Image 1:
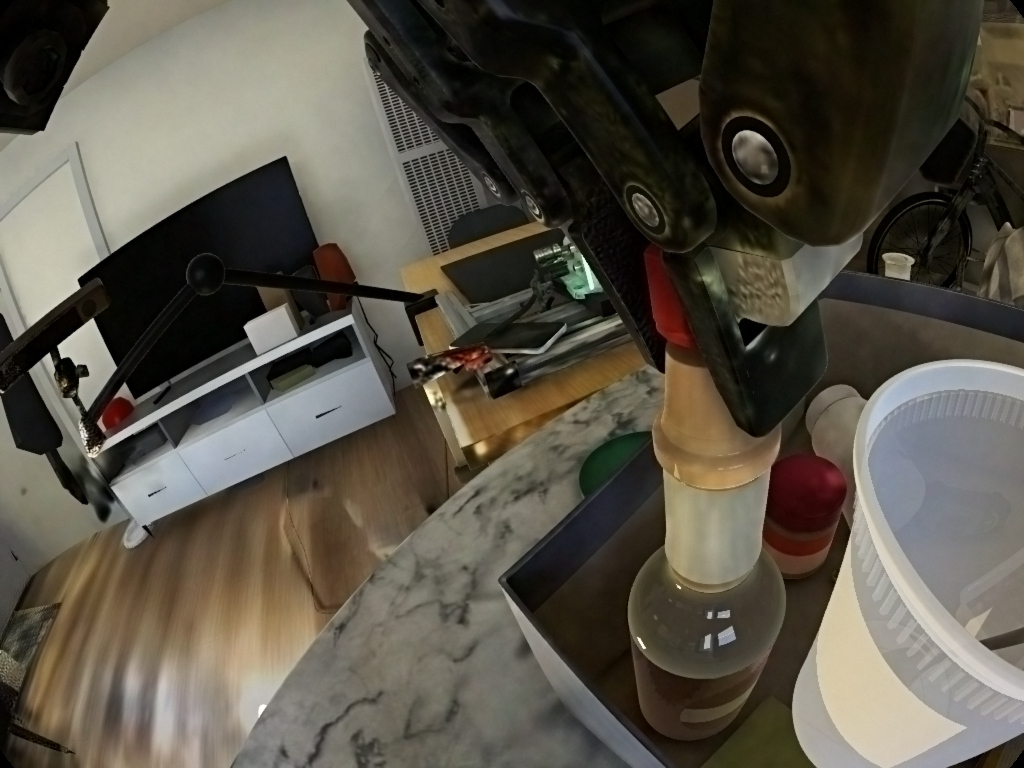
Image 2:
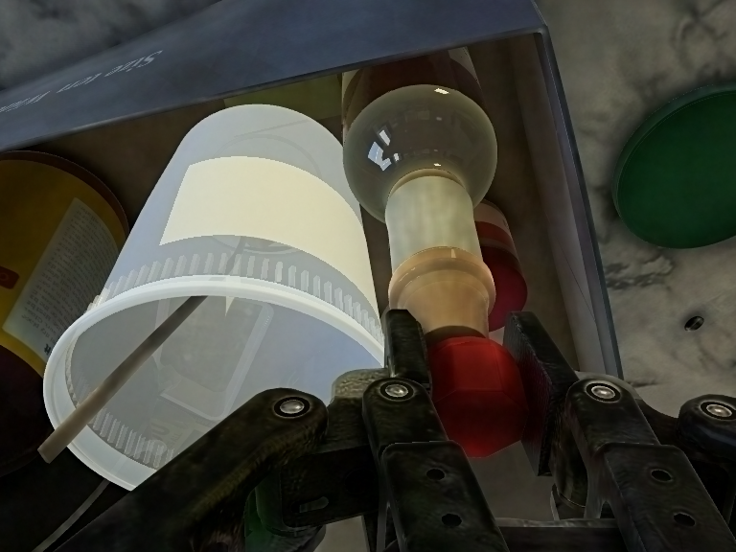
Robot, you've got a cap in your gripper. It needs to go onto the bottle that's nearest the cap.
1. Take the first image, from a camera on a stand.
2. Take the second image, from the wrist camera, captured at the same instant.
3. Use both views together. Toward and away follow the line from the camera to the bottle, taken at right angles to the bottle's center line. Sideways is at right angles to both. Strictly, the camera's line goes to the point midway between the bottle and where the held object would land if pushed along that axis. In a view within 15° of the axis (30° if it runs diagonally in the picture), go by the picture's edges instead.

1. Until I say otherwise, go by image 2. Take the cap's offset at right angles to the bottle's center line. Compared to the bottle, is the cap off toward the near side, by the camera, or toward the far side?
Toward the far side, 4.8 mm.
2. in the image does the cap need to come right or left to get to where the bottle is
left
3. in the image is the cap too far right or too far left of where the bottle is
too far right
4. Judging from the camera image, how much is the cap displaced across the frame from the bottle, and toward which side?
2.0 mm toward the right
